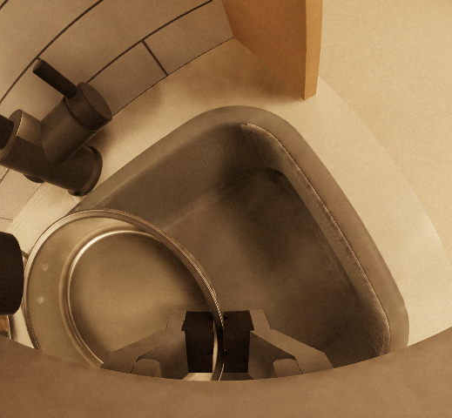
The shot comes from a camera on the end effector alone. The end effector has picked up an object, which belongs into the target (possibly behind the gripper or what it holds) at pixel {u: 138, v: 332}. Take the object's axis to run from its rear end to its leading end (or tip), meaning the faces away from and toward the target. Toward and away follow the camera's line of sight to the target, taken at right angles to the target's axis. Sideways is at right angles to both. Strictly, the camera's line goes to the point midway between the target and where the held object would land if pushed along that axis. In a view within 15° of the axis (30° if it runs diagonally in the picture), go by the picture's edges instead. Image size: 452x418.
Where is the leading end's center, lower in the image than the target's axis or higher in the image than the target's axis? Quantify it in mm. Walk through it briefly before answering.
Leading end at (131, 312), target at (138, 332)
Gap along the axis ≈ 8.2 mm
Pushed straight in, it lands at (140, 310)
Its miss has a component of 20.5 px toward the top of the picture
Scale that way ≈ 1.89 px/mm
Offset = 20.5 / 1.89 = 10.8 mm
Answer: higher, 10.8 mm
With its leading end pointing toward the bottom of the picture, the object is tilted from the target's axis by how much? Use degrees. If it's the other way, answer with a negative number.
-9
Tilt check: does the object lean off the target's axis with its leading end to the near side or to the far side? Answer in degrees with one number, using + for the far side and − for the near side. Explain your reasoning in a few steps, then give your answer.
Leading end at (131, 312)
20 mm back along its center line: (111, 325)
If it were straight, that would be at (104, 320)
The difference has a component of 3.9 px to the near side
At about 1.62 px/mm, that's 3.9 / 1.62 = 2.4 mm
Its rear end leans asin(2.4 / 20) = 7° that way, so its leading end points to the far side
Answer: +7
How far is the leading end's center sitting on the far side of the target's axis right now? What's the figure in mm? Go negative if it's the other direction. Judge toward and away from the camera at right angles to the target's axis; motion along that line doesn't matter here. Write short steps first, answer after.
Leading end at (131, 312), target at (138, 332)
Gap along the axis ≈ 8.2 mm
Pushed straight in, it lands at (140, 310)
Its miss has a component of 11.4 px to the near side
Scale that way ≈ 1.47 px/mm
Offset = 11.4 / 1.47 = 7.8 mm
Answer: -7.8
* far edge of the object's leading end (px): (76, 334)
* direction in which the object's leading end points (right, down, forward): [0.10, 0.11, 0.99]
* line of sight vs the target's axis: 39 degrees
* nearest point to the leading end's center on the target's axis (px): (129, 336)
